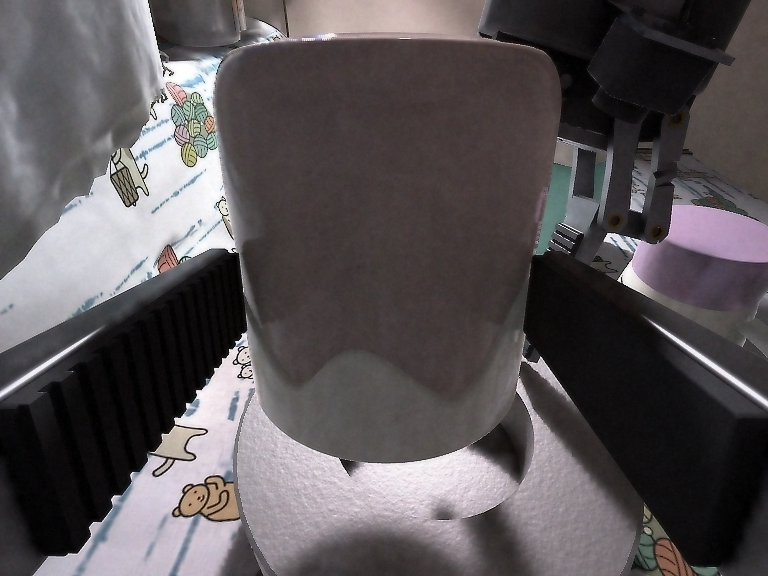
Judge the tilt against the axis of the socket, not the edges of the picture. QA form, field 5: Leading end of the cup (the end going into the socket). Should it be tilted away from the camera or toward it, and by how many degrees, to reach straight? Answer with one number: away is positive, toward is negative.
11°
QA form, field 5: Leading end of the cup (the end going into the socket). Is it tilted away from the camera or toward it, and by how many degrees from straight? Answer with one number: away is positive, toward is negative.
-11°
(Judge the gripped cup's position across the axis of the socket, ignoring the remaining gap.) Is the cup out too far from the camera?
No
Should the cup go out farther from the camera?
Yes
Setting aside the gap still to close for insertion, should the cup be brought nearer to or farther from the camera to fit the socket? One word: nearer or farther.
farther
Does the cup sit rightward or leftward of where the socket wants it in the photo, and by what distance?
Leftward, 18.6 mm
